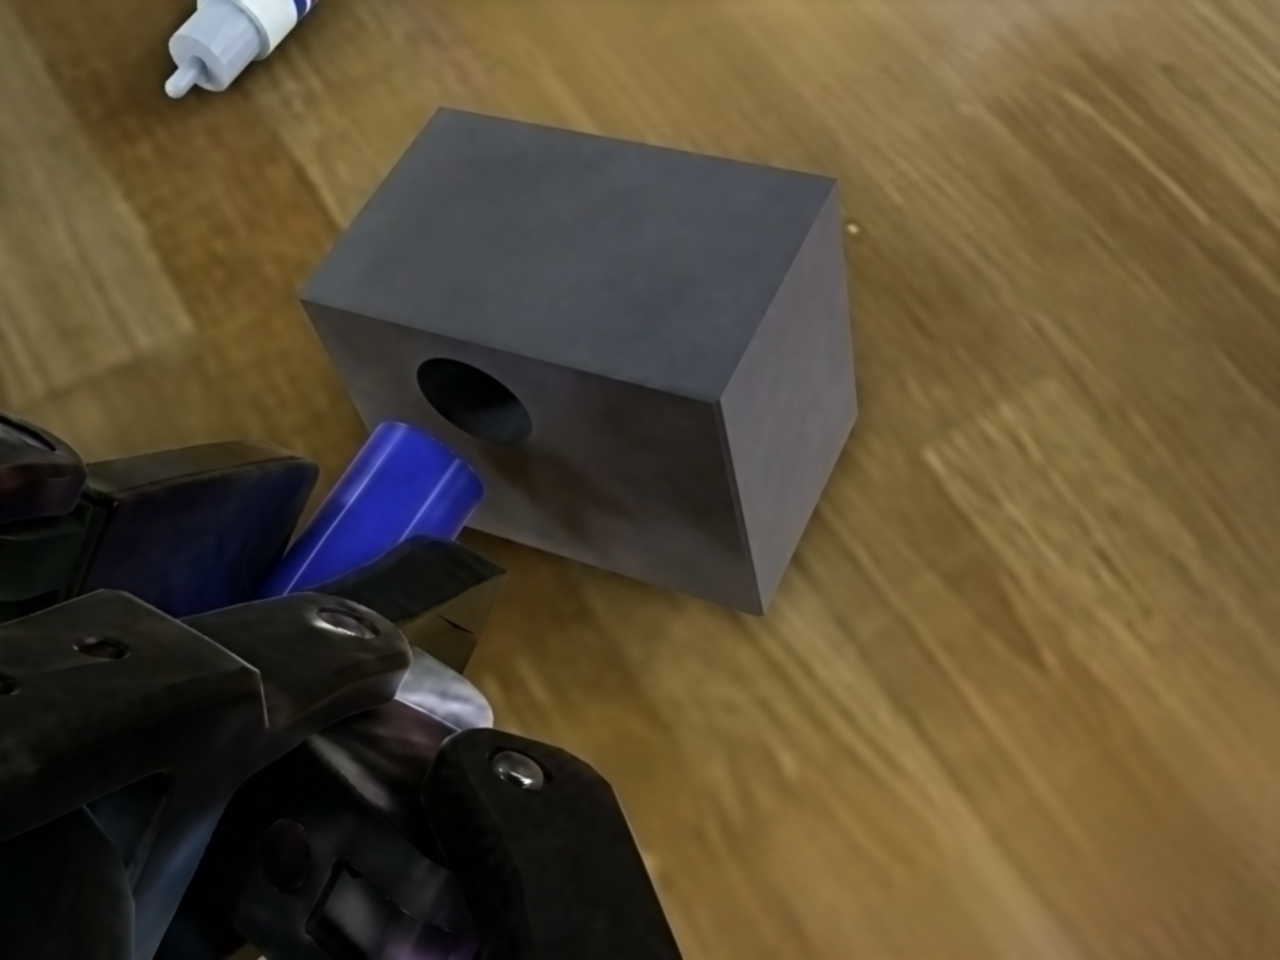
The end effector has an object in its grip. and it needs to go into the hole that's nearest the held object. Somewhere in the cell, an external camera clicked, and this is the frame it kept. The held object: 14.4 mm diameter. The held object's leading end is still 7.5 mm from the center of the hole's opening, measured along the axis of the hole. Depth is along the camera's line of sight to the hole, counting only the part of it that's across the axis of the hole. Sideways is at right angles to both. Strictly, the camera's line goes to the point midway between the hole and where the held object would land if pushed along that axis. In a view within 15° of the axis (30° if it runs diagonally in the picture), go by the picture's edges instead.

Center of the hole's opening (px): (474, 403)
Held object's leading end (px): (431, 460)
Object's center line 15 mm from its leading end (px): (358, 565)
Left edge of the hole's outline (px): (418, 367)
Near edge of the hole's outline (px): (491, 376)
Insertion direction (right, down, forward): [0.42, -0.77, 0.48]
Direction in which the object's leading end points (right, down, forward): [0.49, -0.78, 0.38]
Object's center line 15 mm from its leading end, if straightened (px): (365, 563)
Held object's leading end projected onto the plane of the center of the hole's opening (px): (463, 411)
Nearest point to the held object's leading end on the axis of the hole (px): (442, 452)

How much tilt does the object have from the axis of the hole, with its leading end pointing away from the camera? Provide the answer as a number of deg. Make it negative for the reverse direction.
-6.5

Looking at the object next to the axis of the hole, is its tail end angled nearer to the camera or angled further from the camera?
Further

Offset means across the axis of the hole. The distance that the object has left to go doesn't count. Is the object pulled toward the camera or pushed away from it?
pushed

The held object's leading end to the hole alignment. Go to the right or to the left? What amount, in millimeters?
Right, 0.5 mm

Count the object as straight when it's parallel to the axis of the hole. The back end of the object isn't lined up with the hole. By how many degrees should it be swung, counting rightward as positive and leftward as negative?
+1.9°

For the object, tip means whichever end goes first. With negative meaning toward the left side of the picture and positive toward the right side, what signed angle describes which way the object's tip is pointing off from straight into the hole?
+1.9°
